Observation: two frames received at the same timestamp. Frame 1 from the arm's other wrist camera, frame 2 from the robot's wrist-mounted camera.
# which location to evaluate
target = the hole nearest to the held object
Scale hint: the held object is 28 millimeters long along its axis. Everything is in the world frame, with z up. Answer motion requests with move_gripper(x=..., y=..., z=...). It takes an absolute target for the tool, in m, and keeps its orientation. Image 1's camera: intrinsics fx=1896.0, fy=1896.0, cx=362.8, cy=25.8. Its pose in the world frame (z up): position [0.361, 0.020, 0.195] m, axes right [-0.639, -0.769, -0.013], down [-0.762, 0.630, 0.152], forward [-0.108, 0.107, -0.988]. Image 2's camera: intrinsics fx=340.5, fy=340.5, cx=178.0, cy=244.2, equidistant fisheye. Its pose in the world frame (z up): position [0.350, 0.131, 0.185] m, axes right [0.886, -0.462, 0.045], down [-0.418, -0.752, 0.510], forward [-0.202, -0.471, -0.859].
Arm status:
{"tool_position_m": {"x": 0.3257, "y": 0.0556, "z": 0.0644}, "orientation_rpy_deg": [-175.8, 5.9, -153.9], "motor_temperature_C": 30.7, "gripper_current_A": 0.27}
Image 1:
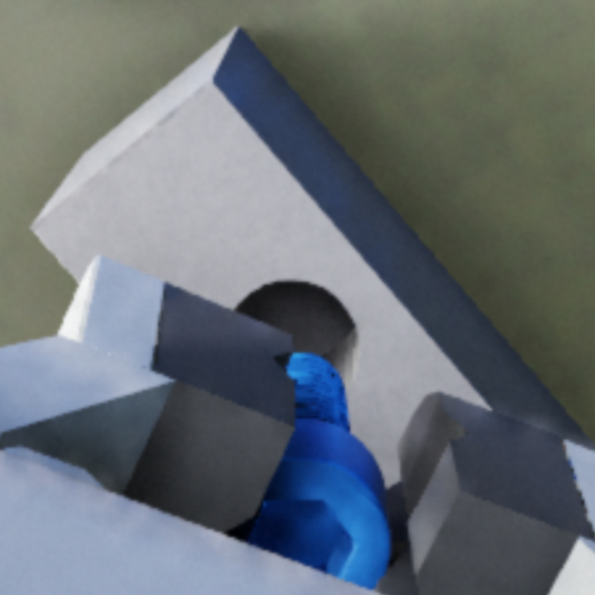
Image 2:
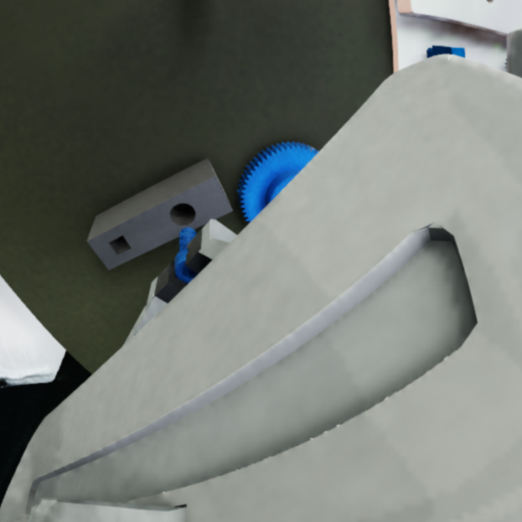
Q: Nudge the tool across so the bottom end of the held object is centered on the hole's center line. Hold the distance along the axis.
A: move_gripper(x=0.3251, y=0.0579, z=0.0644)
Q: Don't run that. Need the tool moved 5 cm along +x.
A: move_gripper(x=0.3757, y=0.0556, z=0.0644)
